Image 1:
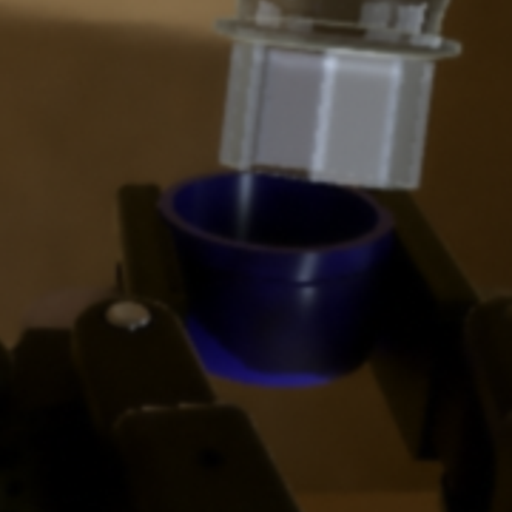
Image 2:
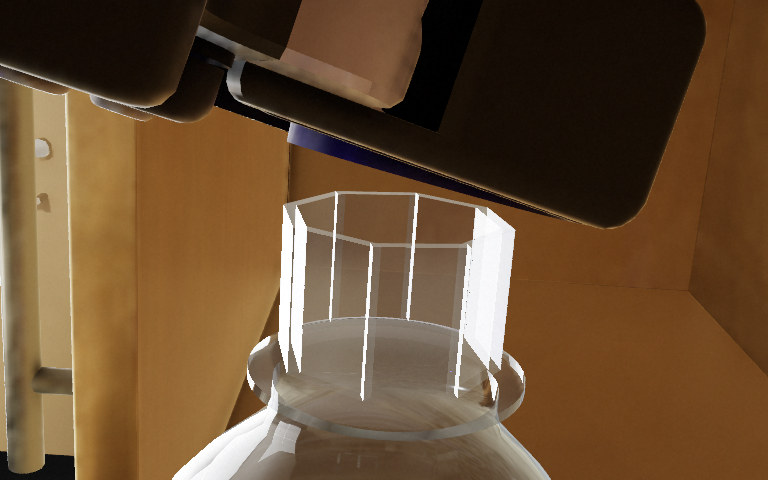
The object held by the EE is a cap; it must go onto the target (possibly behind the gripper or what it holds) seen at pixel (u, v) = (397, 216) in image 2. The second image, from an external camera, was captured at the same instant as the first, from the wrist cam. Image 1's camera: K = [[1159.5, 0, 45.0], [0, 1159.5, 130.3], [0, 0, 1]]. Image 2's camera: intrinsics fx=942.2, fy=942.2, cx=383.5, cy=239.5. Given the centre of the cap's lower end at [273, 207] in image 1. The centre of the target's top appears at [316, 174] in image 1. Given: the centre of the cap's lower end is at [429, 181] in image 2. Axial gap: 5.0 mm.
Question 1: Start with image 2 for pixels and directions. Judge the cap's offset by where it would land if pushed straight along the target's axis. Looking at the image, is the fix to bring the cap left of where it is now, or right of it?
The fix is to bring it left.

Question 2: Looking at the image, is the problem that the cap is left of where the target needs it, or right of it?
It's right of it.

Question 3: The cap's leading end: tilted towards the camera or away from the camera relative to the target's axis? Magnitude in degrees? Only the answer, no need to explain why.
11° towards

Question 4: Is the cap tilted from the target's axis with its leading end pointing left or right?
Left

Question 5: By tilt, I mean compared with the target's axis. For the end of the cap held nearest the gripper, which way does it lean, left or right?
right

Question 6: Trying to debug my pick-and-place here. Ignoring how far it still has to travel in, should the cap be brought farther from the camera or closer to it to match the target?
Farther

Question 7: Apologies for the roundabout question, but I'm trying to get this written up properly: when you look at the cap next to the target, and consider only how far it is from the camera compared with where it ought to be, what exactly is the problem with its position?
It's too close to the camera
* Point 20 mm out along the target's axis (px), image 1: [297, 324]
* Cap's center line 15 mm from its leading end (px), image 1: [266, 309]
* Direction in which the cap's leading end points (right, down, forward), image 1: [0.01, -0.95, -0.30]
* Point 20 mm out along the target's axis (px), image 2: [410, 30]
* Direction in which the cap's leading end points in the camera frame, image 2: [-0.27, 0.96, 0.09]
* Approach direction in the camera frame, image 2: [-0.06, 0.96, 0.27]
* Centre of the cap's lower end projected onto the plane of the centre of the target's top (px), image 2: [425, 227]
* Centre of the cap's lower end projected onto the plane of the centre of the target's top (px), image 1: [278, 170]

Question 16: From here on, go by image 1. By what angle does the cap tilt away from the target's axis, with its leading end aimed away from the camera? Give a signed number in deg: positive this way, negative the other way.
-15

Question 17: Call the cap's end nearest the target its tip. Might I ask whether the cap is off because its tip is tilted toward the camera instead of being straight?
Yes
